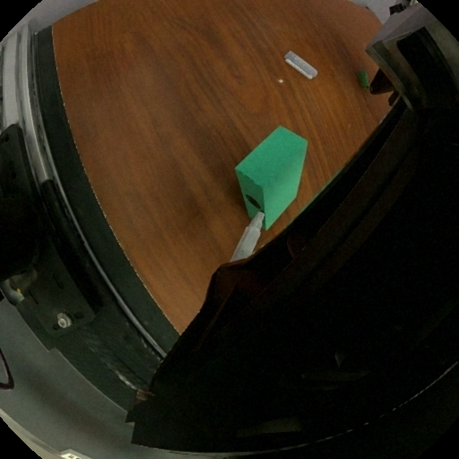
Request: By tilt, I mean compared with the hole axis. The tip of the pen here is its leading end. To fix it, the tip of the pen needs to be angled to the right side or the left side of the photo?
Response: It needs to be angled to the right side.

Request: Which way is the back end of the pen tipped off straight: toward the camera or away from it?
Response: The back end is tipped toward the camera.

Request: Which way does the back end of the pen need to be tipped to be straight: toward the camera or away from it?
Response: The back end needs to be tipped away from the camera.

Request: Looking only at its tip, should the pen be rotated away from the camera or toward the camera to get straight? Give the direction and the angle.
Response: Toward the camera, 12°

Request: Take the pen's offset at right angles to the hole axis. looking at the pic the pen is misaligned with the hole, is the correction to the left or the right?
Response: to the left

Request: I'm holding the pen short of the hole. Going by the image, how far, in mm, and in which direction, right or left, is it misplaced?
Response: 8.9 mm, right

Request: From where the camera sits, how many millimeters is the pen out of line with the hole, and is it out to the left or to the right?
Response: 8.9 mm, to the right

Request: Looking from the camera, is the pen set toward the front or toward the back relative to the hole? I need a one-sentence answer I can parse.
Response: It is set toward the front.
